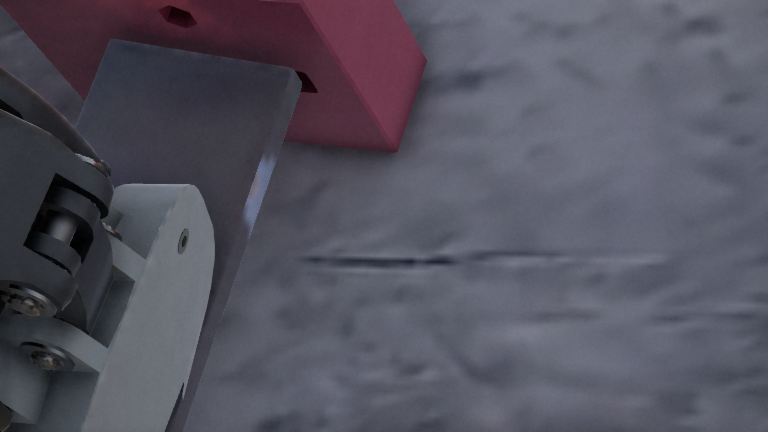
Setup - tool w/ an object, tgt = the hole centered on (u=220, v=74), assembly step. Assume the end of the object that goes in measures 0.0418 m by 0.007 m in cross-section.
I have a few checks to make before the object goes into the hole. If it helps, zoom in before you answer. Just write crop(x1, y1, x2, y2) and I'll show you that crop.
crop(30, 0, 410, 380)
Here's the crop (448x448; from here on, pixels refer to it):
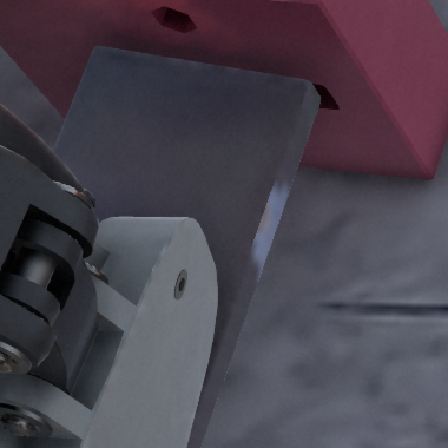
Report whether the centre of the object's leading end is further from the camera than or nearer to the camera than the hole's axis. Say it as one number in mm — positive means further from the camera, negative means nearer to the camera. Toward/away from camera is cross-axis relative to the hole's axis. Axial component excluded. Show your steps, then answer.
Leading end at (208,67), hole at (224,87)
Gap along the axis ≈ 3.0 mm
Pushed straight in, it lands at (213,52)
Its miss has a component of 28.9 px nearer to the camera
Scale that way ≈ 2.48 px/mm
Offset = 28.9 / 2.48 = 11.7 mm
Answer: -11.7
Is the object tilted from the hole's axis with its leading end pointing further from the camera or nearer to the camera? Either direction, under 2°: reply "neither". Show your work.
Leading end at (208,67)
20 mm back along its center line: (169,169)
If it were straight, that would be at (169,169)
The difference has a component of 0.5 px further from the camera
At about 2.3 px/mm, that's 0.5 / 2.3 = 0.2 mm
Its back end leans asin(0.2 / 20) = 1° that way, so its leading end points nearer to the camera
Answer: neither
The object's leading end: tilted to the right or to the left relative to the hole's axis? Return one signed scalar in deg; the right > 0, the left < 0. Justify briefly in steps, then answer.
Leading end at (208,67)
20 mm back along its center line: (169,169)
If it were straight, that would be at (169,169)
The difference has a component of 0.3 px to the left
At about 6.03 px/mm, that's 0.3 / 6.03 = 0.0 mm
Its back end leans asin(0.0 / 20) = 0° that way
Answer: 0
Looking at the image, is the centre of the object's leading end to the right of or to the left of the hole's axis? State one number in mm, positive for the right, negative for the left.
-3.8
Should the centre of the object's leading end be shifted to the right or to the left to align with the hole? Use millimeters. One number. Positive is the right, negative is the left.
3.8
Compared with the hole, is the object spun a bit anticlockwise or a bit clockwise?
clockwise
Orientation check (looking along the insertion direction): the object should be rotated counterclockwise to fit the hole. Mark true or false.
True
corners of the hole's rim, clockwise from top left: (110,65), (324,84), (341,110), (129,90)
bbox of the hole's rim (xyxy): [110, 65, 341, 110]
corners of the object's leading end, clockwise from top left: (94,41), (312,73), (324,94), (108,63)
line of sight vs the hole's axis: 65°
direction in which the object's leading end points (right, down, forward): [0.29, -0.88, 0.37]
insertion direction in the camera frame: [0.28, -0.88, 0.39]
